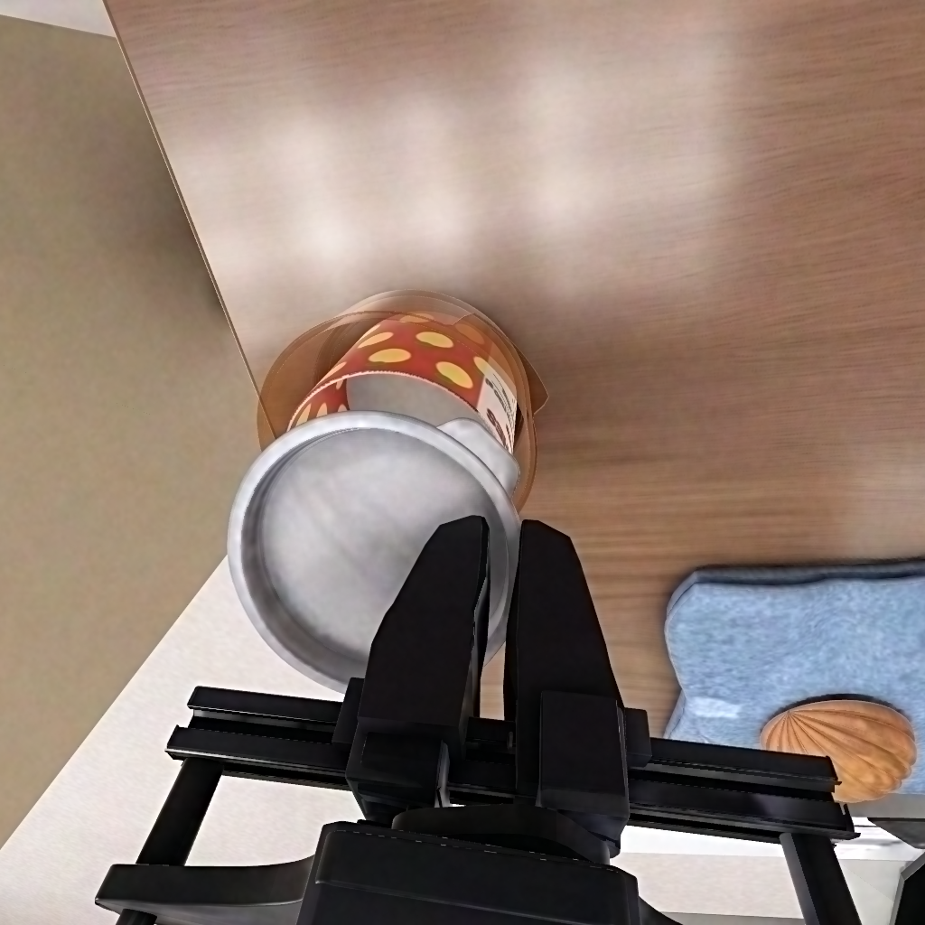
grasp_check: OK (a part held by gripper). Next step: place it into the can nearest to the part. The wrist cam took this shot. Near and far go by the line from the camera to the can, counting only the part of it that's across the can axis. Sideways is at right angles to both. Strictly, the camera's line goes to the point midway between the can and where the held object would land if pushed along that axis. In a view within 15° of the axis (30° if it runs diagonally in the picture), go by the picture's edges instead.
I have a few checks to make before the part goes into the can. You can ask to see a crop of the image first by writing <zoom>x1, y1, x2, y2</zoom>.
<zoom>190, 220, 730, 760</zoom>
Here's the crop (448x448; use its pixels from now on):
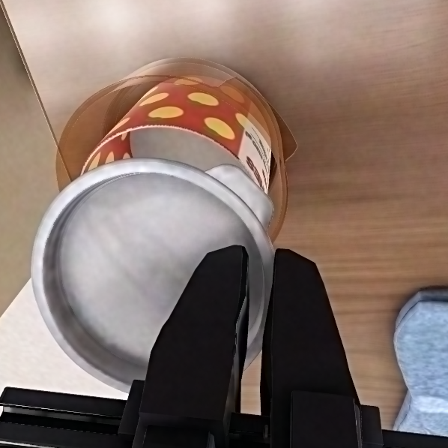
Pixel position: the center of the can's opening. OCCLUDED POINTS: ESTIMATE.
(169, 215)
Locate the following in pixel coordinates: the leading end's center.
(160, 274)
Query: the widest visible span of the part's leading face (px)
212 px
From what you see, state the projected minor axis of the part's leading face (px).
192 px
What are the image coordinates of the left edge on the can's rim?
(80, 179)
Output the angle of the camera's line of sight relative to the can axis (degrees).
35 deg
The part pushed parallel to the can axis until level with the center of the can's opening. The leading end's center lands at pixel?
(179, 226)
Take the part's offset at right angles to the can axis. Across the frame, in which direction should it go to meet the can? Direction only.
left
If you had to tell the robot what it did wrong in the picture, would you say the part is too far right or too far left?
I'd say it's too far right.
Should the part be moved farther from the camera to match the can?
No
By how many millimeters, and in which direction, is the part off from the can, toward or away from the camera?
2.6 mm away from the camera
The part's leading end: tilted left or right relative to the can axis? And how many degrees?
Right, 7 deg
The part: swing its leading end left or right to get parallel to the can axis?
Left
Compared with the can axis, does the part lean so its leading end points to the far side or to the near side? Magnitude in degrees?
Far side, 17 deg
